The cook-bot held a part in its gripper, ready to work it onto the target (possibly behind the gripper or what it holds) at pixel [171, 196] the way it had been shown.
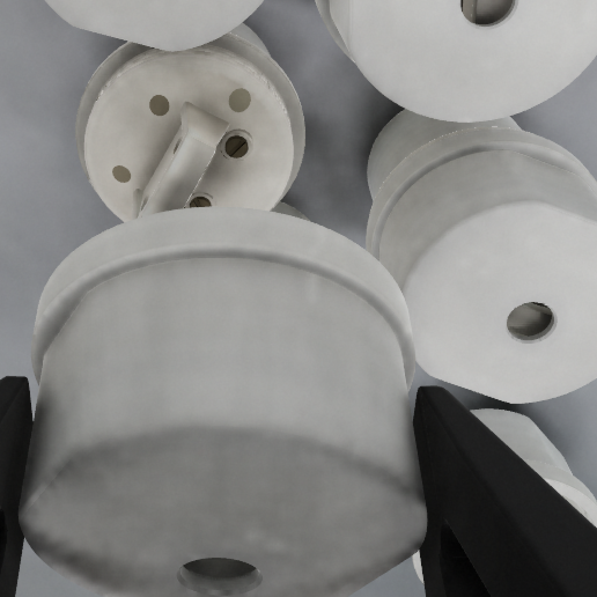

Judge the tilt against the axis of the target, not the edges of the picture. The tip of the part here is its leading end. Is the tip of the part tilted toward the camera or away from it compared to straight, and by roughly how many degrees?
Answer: Toward the camera, 16°
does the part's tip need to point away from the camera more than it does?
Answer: yes
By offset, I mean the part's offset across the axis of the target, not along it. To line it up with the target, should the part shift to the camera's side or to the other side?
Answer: the other side
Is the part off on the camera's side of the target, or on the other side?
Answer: the camera's side
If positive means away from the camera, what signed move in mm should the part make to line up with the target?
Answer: +0.6 mm
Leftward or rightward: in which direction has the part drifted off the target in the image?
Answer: Rightward
